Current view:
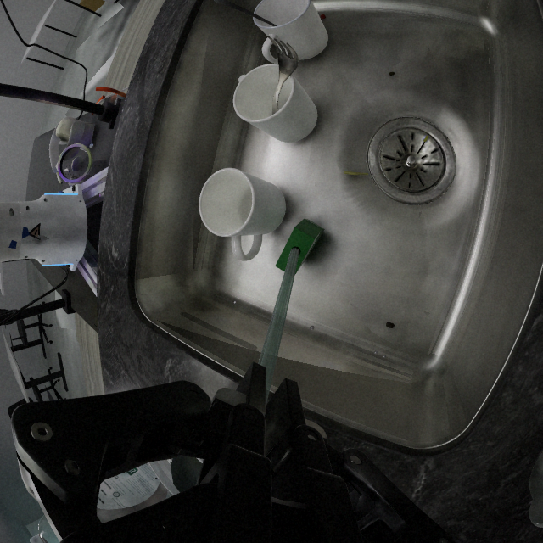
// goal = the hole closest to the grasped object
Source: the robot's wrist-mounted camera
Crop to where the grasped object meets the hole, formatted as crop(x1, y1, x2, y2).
crop(250, 210, 350, 310)
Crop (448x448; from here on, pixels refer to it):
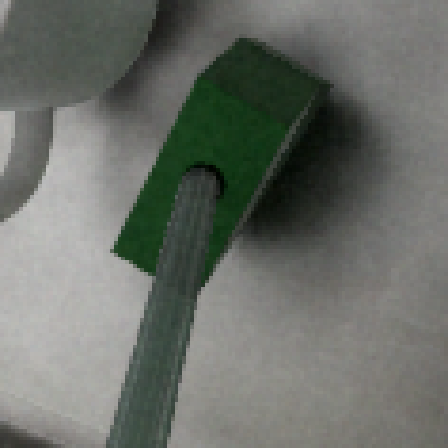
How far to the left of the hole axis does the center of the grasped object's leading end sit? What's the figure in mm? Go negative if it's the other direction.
0.4
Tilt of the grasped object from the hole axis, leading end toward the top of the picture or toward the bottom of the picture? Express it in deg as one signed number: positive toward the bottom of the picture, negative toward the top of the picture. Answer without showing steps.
-2
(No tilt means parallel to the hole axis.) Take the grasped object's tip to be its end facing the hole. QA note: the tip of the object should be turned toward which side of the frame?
Right
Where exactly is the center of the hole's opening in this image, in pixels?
(204, 184)
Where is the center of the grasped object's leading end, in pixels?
(199, 187)
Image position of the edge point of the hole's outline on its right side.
(226, 187)
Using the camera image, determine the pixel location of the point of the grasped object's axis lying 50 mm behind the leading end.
(178, 277)
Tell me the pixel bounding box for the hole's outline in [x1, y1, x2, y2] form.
[182, 162, 225, 205]
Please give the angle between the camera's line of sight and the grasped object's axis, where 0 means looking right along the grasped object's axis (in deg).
22°
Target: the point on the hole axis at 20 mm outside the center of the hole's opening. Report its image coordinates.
(181, 212)
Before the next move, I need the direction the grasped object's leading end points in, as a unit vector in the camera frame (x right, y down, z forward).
[0.17, -0.44, 0.88]
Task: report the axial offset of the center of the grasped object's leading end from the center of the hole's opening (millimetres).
2.7 mm
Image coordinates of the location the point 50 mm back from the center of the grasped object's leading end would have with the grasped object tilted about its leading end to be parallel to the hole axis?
(134, 266)
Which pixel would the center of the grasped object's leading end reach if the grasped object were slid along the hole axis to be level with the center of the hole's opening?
(202, 184)
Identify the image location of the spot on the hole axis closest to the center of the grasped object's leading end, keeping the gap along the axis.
(201, 187)
